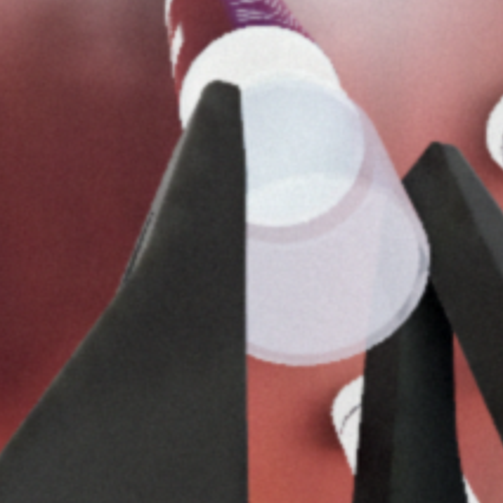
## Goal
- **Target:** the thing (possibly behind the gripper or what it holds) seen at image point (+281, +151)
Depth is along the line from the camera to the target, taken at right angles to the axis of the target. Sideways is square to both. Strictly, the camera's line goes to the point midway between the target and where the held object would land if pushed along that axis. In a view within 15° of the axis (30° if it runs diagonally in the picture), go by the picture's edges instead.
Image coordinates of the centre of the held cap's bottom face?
(286, 168)

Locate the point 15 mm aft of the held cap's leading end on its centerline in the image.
(302, 230)

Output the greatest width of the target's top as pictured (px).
170

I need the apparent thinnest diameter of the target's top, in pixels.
155

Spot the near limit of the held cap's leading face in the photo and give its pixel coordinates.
(250, 87)

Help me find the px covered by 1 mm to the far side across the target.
7.0

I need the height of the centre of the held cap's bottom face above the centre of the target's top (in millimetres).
2.3

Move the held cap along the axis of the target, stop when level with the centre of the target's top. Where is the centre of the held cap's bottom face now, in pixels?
(284, 162)

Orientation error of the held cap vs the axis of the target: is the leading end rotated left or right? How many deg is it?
5° right

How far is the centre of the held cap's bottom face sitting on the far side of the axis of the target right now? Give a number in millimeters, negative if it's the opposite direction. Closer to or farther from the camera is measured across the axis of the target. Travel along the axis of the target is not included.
1.6

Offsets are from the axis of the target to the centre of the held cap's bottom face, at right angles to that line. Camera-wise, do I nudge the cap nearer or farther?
nearer

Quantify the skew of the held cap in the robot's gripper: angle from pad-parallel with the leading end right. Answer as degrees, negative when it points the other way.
0

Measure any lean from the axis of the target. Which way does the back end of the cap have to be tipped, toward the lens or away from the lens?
Toward the lens

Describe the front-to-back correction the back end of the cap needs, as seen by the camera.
Leaning toward the camera

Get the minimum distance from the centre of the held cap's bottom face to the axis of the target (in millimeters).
1.7
